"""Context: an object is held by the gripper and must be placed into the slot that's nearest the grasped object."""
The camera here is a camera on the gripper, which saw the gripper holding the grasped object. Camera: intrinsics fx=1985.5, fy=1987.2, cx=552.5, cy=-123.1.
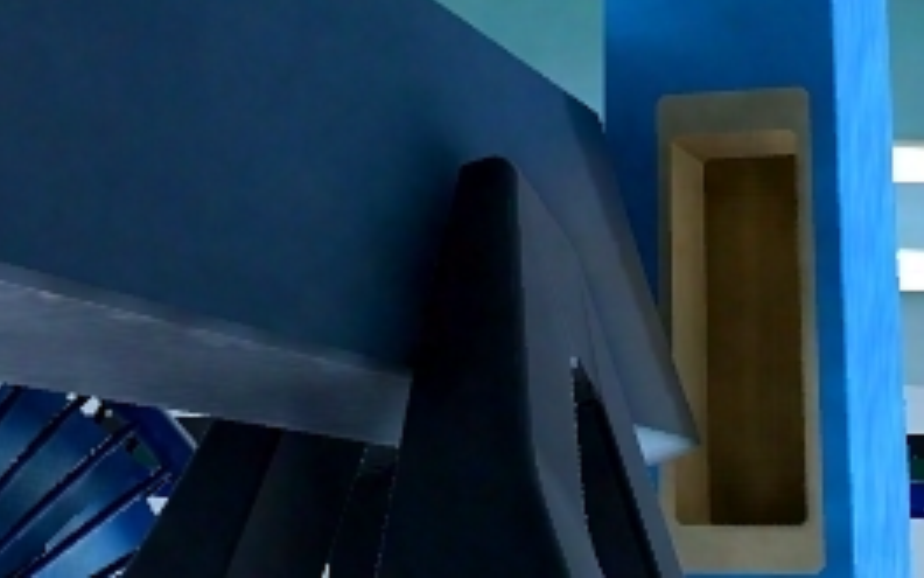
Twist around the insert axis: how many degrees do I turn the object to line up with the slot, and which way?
18°, clockwise
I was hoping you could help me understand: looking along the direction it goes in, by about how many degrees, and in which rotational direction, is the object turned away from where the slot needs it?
18° counterclockwise
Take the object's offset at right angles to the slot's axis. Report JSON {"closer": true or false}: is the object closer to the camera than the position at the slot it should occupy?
{"closer": false}
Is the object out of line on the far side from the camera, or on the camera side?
On the far side from the camera, 13 mm.
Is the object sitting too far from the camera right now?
Yes
